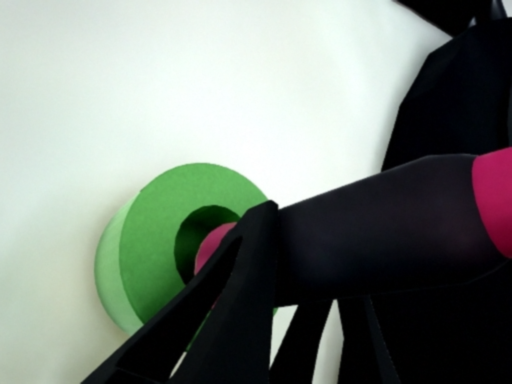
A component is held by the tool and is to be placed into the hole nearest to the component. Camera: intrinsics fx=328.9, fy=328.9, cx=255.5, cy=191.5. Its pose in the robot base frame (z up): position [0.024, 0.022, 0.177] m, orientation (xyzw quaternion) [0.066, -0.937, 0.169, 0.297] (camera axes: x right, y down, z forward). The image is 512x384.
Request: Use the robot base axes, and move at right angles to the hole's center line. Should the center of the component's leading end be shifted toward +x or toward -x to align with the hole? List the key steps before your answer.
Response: Move toward the bottom of the picture ≈ -9.5 mm, along [-0.30, 0.95, 0.00]
Move further from the camera ≈ -4.3 mm, along [-0.95, -0.30, 0.00]
x: -9.5 × -0.3 + -4.3 × -0.95 = 6.9 mm
Answer: +x
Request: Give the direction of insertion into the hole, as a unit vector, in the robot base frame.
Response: [0.00, 0.00, -1.00]
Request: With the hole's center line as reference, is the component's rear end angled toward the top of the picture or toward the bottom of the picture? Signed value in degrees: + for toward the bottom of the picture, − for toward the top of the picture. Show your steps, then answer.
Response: Leading end at [234, 269]
50 mm back along its center line: [315, 255]
If it were straight, that would be at [314, 254]
The difference has a component of 0.6 px toward the bottom of the picture
At about 3.12 px/mm, that's 0.6 / 3.12 = 0.2 mm
Its rear end leans asin(0.2 / 50) = 0° that way
Answer: 0
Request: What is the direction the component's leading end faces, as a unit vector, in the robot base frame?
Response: [0.00, 0.00, -1.00]
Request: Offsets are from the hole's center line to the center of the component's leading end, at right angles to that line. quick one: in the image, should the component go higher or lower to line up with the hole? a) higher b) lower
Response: a
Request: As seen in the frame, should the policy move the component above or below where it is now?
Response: Above
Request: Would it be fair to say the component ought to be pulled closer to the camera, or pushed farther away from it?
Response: pulled
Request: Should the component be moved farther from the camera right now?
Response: No
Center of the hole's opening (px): [217, 251]
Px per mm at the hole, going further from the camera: 1.9
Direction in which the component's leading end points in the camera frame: [-0.58, 0.27, 0.77]
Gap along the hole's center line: 3.6 mm
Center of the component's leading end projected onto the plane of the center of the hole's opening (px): [230, 270]
